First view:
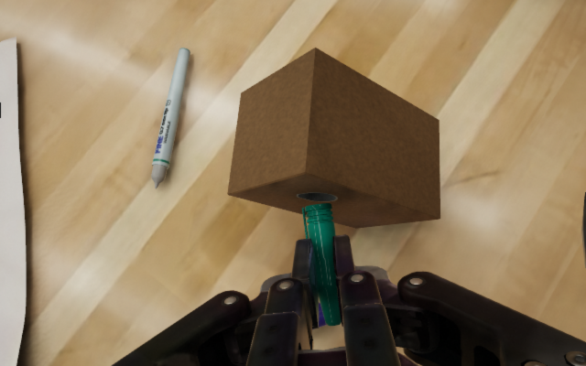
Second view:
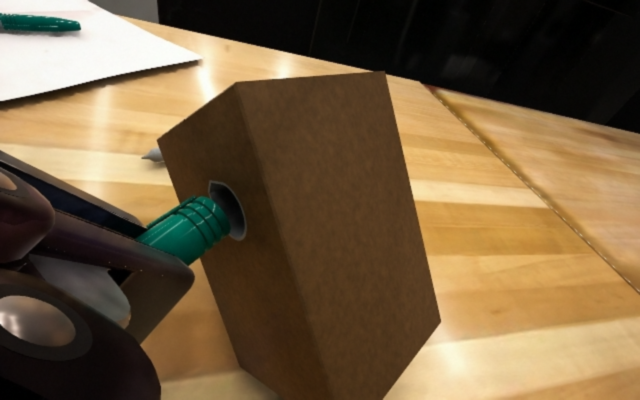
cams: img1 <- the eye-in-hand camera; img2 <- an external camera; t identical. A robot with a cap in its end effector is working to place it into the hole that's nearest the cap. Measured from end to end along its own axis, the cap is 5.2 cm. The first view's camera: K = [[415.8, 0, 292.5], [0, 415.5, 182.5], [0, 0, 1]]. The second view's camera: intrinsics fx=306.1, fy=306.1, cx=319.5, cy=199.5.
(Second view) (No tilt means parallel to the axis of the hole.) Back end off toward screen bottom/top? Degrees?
Toward screen bottom, 15°
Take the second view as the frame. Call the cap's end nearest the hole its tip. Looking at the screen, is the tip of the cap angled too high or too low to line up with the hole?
Too high
